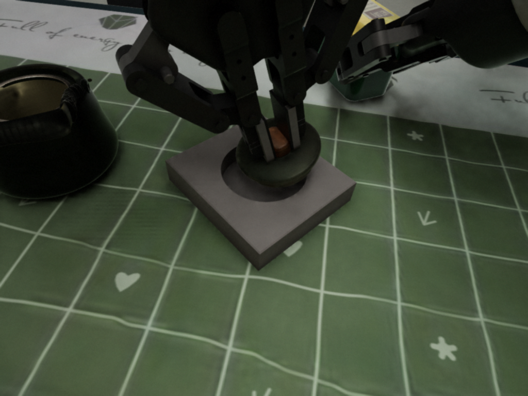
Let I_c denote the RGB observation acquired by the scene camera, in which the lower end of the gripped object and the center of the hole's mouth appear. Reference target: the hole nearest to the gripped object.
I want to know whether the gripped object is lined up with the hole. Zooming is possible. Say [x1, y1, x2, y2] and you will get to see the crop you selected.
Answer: [160, 60, 350, 250]
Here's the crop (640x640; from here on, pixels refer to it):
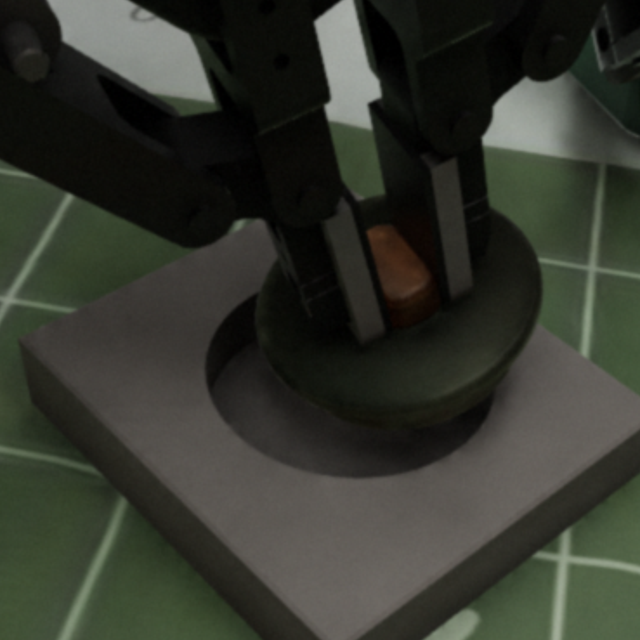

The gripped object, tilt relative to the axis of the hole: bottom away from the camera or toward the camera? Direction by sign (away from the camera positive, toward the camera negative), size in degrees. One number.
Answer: 8

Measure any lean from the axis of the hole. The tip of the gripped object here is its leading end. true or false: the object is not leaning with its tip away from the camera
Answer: false

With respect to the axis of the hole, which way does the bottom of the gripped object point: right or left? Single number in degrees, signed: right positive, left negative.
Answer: 14

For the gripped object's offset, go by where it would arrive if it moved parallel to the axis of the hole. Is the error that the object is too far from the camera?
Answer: Yes
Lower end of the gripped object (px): [406, 336]
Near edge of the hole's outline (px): [338, 477]
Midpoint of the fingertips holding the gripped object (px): [389, 266]
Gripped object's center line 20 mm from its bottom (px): [390, 272]
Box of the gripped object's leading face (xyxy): [293, 251, 522, 430]
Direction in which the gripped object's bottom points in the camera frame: [0.20, 0.55, 0.81]
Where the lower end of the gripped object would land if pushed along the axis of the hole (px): [403, 362]
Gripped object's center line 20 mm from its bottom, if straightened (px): [415, 263]
